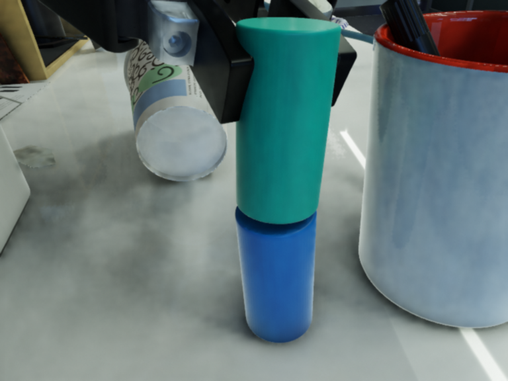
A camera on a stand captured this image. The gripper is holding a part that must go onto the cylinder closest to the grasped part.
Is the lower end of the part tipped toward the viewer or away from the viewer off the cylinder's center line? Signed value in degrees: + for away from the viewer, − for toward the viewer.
-3.3
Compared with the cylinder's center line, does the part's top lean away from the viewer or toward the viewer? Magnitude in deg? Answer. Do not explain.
Away, 3.3°
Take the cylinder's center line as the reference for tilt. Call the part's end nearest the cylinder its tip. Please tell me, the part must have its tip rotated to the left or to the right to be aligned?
To the right.
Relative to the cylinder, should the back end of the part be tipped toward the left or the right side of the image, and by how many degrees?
Toward the left side, 4.2 degrees
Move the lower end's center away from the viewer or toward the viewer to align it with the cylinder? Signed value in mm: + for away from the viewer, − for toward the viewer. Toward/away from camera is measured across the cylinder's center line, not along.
-0.7
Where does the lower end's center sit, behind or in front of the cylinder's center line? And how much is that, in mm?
Behind, 0.7 mm
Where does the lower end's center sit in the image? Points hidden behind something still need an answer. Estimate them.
[276, 201]
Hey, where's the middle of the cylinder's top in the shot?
[275, 209]
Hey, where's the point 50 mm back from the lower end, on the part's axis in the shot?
[285, 55]
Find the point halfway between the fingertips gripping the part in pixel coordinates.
[291, 88]
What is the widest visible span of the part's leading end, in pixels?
82 px
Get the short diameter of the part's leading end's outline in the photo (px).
44 px
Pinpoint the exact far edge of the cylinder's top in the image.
[275, 186]
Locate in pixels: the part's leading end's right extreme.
[318, 202]
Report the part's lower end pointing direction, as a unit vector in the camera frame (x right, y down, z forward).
[-0.02, 0.86, 0.51]
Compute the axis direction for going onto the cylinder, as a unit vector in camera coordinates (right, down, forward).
[0.05, 0.83, 0.56]
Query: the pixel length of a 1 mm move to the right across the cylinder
2.8
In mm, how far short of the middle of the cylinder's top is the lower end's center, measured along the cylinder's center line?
3.1 mm
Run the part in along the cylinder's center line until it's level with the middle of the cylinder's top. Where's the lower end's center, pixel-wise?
[277, 208]
